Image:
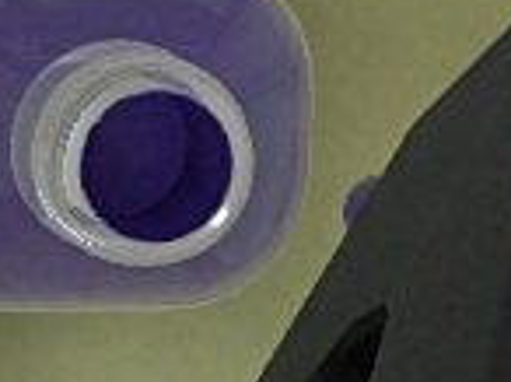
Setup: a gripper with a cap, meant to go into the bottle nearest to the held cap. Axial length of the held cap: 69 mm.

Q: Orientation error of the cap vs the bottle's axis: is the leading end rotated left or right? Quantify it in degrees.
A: Unclear from this view: somewhere between 24° left and 31° right. I'd look again from closer, or from another side.
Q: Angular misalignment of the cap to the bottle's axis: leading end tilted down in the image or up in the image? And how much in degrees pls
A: Unclear from this view: somewhere between 37° up and 18° down. A closer look or another angle would help.
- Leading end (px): (372, 208)
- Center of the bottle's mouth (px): (157, 166)
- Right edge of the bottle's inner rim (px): (231, 163)
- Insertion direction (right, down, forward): [-0.36, -0.05, 0.93]
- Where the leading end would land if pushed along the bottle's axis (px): (262, 159)
